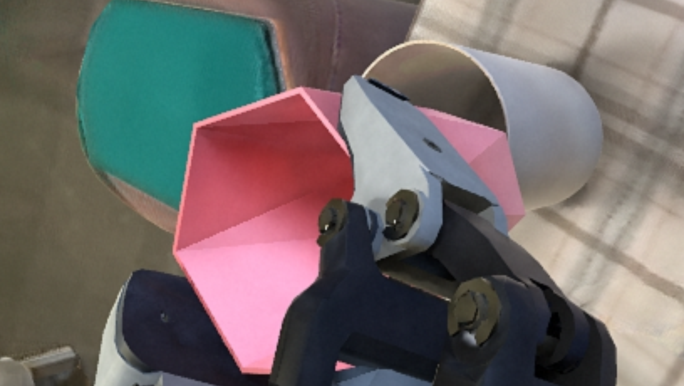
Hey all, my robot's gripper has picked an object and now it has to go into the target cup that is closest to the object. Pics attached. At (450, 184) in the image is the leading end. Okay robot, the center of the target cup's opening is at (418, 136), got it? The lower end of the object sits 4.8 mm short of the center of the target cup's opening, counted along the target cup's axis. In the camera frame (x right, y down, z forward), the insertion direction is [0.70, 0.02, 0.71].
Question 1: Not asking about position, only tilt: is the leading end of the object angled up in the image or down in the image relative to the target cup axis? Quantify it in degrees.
up, 5°
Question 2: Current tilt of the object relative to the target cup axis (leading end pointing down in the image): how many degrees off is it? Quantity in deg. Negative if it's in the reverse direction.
-5
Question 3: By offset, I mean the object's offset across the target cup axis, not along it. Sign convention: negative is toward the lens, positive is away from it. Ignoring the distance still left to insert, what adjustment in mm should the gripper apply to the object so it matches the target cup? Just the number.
15.3
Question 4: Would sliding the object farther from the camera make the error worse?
No
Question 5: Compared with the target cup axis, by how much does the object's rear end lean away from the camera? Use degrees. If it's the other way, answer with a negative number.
-5
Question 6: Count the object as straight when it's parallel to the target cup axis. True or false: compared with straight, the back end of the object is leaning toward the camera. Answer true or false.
true
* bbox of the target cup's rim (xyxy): [346, 42, 507, 231]
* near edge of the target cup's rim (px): (507, 130)
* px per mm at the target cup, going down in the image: 2.6
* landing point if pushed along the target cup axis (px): (457, 184)
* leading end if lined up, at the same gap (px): (411, 136)
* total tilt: 7°
